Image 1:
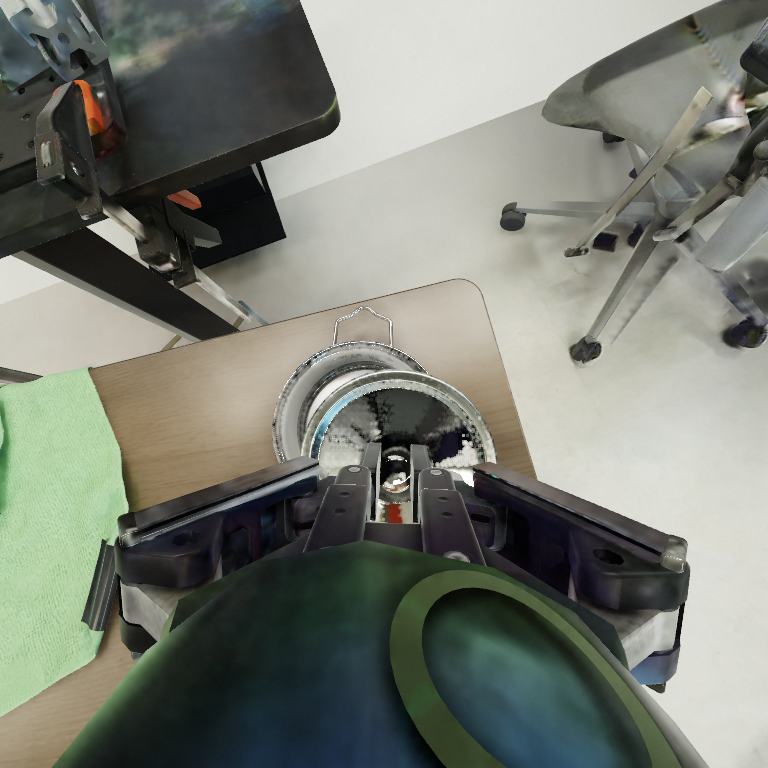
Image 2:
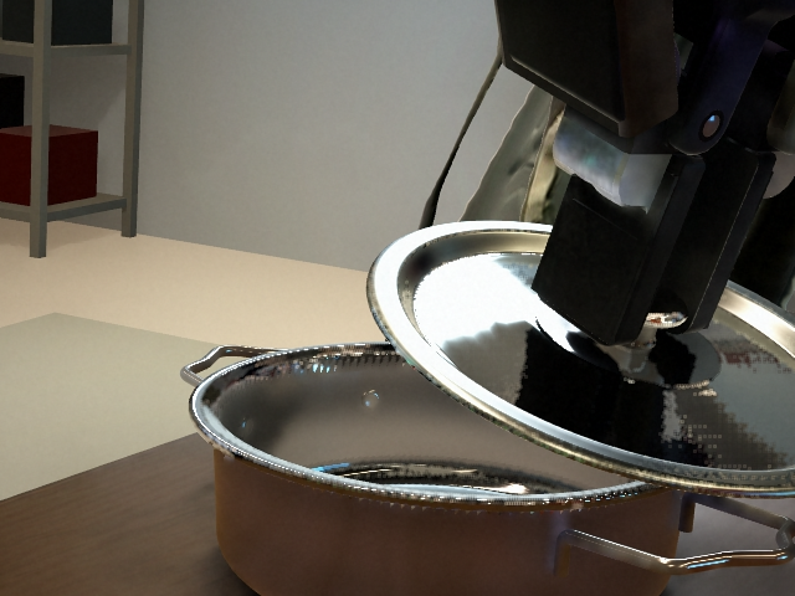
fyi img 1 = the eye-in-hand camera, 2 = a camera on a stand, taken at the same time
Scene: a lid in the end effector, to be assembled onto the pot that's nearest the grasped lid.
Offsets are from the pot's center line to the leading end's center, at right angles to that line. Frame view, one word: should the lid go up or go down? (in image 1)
up
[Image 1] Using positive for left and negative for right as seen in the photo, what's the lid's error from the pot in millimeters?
-21.9 mm
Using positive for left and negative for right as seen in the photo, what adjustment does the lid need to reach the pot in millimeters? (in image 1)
+21.9 mm
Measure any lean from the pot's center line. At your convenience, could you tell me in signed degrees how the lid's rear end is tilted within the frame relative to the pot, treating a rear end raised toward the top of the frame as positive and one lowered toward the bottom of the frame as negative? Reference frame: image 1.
-16°
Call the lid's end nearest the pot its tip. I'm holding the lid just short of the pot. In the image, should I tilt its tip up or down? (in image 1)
Down
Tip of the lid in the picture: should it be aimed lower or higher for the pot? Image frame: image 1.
lower
